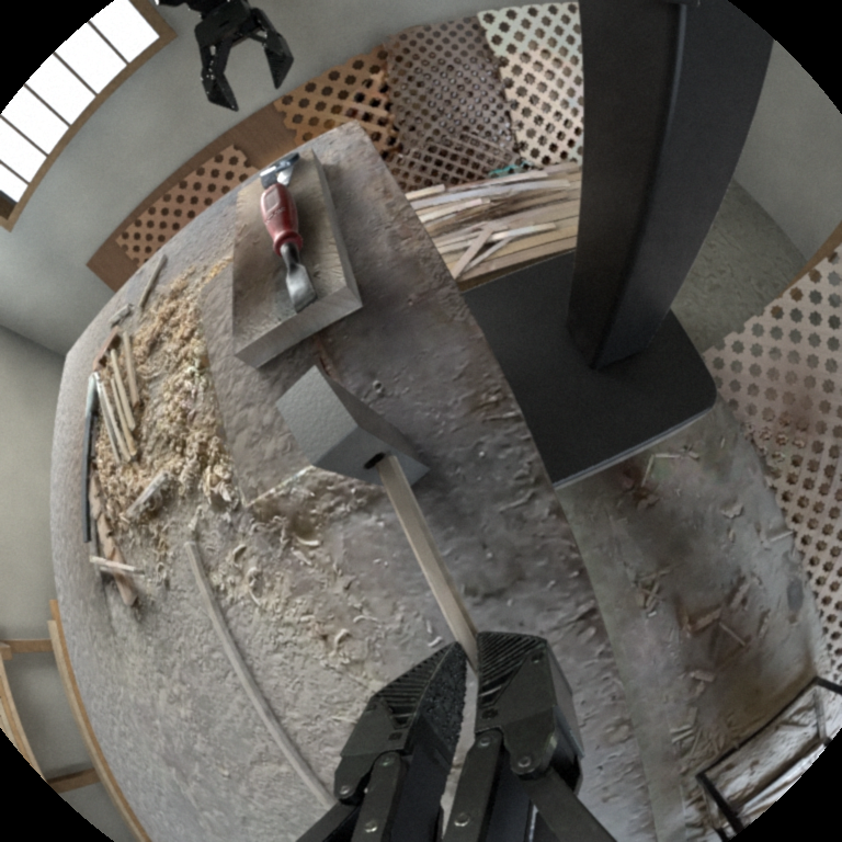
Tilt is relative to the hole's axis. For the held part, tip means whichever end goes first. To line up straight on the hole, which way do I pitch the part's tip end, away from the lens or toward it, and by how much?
Away from the lens, 6°

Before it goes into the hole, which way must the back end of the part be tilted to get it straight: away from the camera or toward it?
The back end must be tilted 6° toward the camera.

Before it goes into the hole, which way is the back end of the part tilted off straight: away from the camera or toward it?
The back end is tilted 6° away from the camera.

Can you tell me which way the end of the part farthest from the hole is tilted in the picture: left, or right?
Left

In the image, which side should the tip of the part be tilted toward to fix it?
Left

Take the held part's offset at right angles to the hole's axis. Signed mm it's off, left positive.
-4 mm

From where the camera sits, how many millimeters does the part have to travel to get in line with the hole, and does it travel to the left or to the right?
4 mm, to the left

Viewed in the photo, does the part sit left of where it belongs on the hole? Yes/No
No
